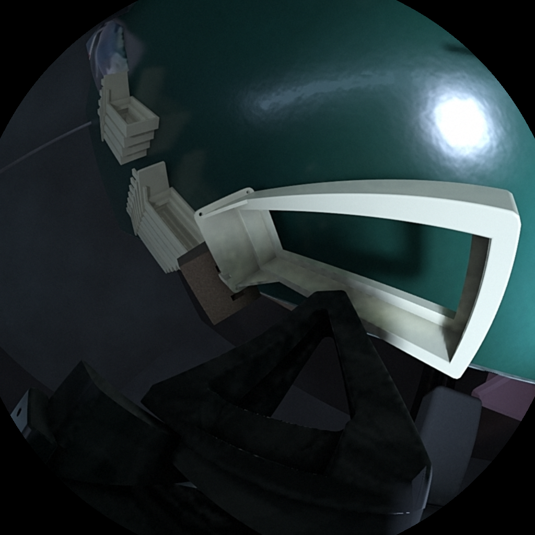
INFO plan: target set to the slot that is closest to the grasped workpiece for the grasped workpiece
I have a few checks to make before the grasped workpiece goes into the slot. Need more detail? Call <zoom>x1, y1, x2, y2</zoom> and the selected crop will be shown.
<zoom>190, 230, 290, 330</zoom>
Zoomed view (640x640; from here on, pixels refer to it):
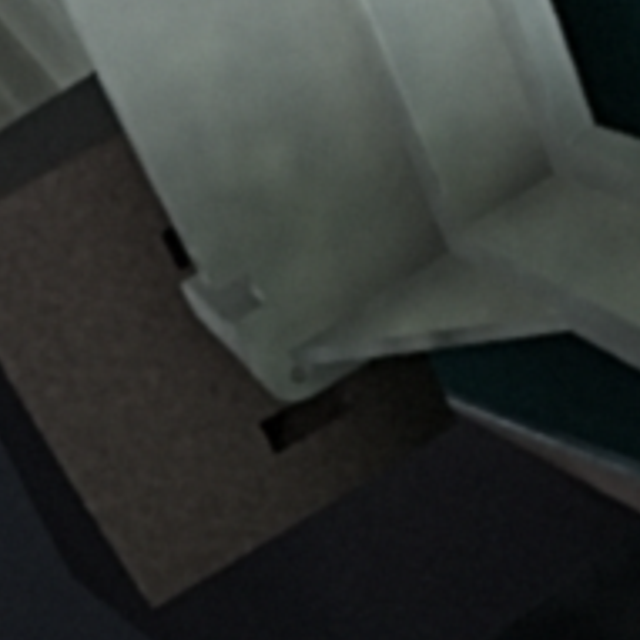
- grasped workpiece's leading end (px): (230, 274)
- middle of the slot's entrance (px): (214, 227)
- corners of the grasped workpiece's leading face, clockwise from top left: (178, 282), (264, 232), (281, 266), (197, 316)
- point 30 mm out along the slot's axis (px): (295, 296)
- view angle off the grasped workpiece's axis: 25°
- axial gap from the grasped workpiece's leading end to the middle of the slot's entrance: 6 mm
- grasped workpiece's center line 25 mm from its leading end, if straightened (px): (300, 338)
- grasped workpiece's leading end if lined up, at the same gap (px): (227, 239)
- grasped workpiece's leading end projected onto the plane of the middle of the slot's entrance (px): (217, 262)
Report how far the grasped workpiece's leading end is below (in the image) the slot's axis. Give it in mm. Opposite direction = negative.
4
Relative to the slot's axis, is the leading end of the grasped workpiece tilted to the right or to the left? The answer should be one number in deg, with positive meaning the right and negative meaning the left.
-1
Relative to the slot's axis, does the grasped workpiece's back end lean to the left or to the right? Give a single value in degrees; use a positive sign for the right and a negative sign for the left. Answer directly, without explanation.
1
